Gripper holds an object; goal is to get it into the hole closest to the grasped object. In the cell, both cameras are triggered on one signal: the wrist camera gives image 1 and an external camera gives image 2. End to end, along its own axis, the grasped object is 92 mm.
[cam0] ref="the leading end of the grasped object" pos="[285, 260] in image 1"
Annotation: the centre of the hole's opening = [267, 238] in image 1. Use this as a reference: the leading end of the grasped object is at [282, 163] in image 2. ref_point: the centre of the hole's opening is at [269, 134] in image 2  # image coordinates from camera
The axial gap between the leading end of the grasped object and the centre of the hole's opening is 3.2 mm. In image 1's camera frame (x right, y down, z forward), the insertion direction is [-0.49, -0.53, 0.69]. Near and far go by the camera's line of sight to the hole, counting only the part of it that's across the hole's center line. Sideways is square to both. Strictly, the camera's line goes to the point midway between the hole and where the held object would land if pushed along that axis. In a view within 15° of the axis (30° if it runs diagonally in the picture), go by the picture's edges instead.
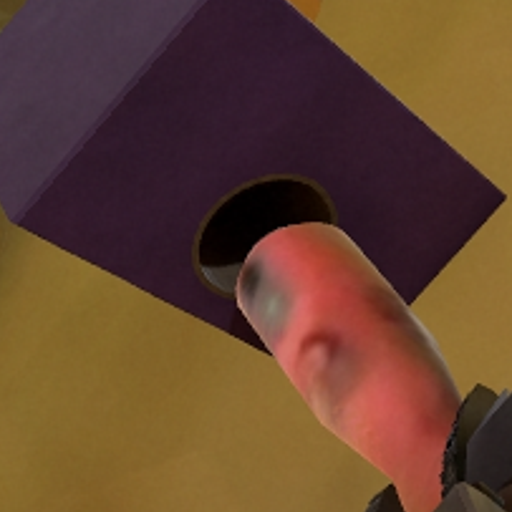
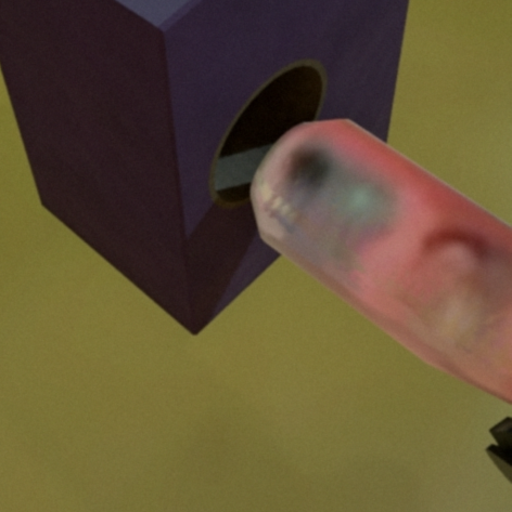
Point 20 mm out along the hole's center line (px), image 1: [321, 306]
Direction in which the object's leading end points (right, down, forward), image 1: [-0.48, -0.55, 0.69]
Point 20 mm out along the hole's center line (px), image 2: [383, 211]
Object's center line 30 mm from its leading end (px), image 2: [457, 289]
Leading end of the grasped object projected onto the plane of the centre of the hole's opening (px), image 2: [266, 152]
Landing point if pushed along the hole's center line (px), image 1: [277, 250]

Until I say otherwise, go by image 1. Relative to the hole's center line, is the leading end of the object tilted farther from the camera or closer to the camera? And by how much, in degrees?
0 degrees

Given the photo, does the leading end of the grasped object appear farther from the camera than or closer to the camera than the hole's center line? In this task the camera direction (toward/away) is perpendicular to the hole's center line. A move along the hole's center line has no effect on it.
Farther

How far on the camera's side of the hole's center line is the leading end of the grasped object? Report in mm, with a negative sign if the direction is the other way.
-3.7

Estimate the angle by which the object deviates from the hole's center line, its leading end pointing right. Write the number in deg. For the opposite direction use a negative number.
1

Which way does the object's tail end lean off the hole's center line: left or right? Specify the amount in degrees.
Left, 1 degree

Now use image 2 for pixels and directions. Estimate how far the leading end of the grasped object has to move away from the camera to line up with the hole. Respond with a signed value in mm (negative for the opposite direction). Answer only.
-2.8

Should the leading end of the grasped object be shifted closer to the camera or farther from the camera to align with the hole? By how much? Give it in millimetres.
Closer, 2.8 mm
